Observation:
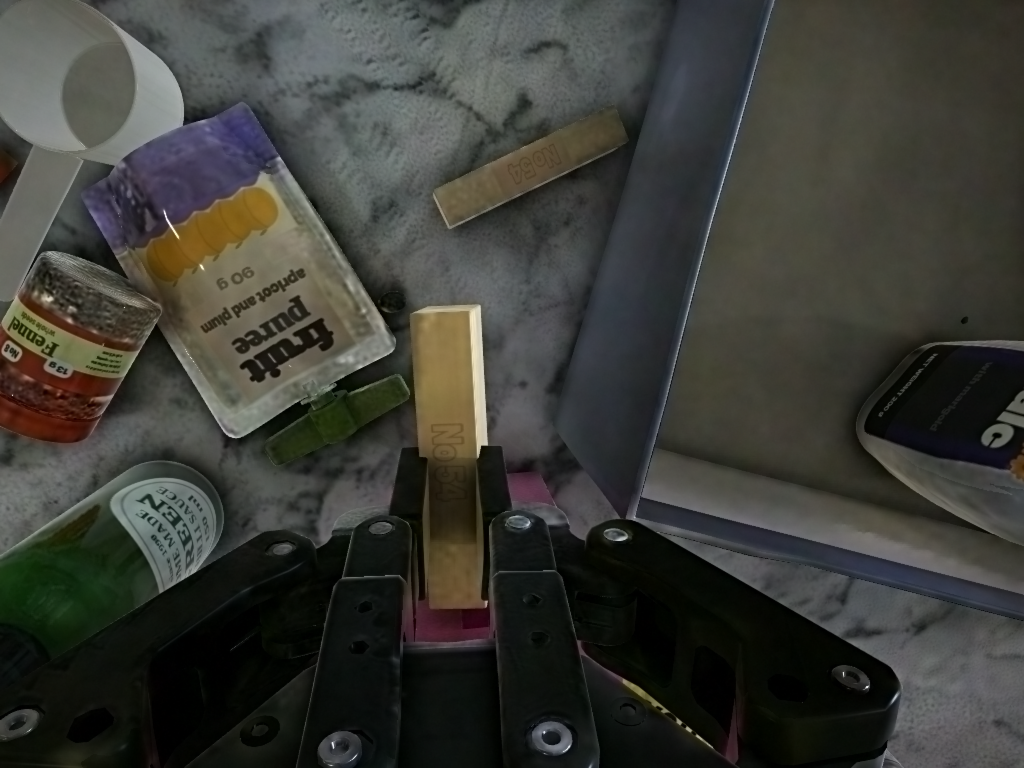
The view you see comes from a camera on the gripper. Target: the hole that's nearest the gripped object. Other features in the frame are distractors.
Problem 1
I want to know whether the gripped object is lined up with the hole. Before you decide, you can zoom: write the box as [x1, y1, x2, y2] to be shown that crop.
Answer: [260, 180, 730, 650]
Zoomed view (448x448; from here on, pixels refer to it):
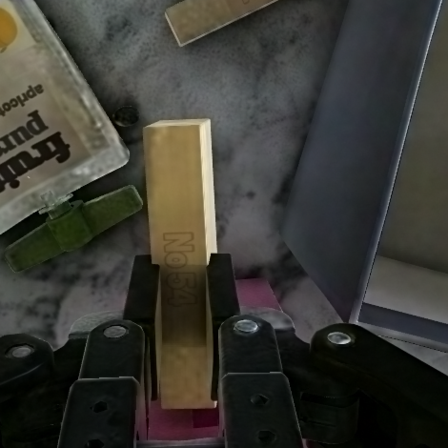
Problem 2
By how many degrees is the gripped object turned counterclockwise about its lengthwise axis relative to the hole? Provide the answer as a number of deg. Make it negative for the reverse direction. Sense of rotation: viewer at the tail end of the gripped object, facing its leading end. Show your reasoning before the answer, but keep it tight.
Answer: Across its leading end, its midline runs from (168, 388) to (220, 387)
Matched to the hole, that would run from (168, 390) to (220, 385)
So it's rolled about 9° clockwise
Answer: -9
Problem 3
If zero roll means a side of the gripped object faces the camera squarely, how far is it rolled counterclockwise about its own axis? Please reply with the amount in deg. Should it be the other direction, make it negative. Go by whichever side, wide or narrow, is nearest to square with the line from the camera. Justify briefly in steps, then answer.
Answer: Across its leading end, its midline runs from (168, 388) to (220, 387)
Square to the camera, that would run from (168, 390) to (220, 386)
So it's rolled about 8° clockwise
Answer: -8
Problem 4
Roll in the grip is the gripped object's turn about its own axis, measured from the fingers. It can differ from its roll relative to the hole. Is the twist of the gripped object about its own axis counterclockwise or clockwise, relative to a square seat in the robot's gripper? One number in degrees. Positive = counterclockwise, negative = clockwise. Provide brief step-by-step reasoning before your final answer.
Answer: Across its leading end, its midline runs from (168, 388) to (220, 387)
Square in the fingers, that would run from (168, 390) to (220, 386)
So it's rolled about 8° clockwise
Answer: -8
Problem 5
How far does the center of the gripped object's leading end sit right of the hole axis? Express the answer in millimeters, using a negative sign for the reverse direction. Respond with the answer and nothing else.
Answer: -8.0
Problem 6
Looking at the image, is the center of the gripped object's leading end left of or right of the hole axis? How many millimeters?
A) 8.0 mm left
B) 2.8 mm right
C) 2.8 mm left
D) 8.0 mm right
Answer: A
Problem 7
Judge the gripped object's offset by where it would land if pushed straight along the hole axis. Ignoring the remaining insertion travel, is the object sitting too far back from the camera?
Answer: No.
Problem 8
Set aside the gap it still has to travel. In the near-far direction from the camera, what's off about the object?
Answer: It's too near the camera.
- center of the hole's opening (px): (223, 399)
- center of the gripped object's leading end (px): (194, 388)
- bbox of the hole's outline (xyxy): [188, 375, 262, 428]
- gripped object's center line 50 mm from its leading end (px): (183, 216)
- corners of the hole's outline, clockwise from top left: (188, 381), (249, 375), (262, 421), (192, 428)
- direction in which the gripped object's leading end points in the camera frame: [0.04, 0.98, 0.17]
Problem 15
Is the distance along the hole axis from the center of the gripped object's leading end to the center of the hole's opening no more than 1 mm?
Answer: no
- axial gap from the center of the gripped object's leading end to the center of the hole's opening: 5.6 mm
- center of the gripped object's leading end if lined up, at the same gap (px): (222, 381)
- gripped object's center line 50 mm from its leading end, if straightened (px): (181, 216)
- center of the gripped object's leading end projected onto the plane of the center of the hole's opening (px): (195, 406)
